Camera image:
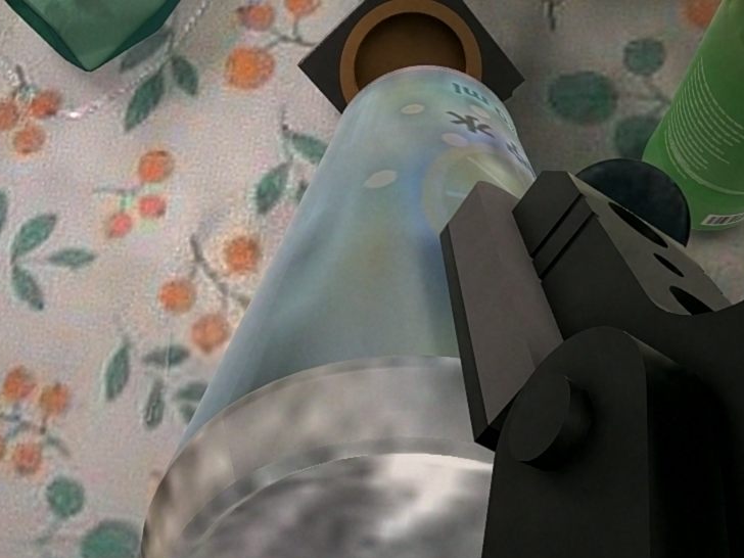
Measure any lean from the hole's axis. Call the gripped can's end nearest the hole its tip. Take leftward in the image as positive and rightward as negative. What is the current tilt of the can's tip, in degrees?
-3°

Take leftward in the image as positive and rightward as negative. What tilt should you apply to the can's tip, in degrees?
3°

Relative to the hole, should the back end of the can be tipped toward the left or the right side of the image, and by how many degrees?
Toward the right side, 3 degrees

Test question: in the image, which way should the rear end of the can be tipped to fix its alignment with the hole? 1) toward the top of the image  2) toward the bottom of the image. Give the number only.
1
